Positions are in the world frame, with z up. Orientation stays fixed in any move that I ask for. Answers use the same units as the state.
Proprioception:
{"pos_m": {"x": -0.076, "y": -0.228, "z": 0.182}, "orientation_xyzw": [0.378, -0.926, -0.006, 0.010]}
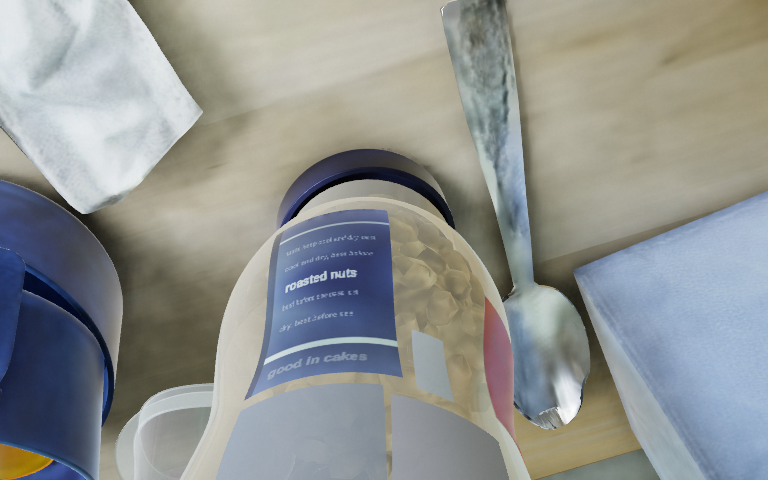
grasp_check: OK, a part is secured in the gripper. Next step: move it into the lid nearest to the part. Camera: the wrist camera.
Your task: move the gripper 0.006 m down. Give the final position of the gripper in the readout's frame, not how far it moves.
{"x": -0.076, "y": -0.228, "z": 0.176}
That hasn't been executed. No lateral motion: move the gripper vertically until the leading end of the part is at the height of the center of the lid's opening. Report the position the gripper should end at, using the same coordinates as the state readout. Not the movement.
{"x": -0.076, "y": -0.228, "z": 0.175}
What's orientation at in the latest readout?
[0.378, -0.926, -0.006, 0.010]
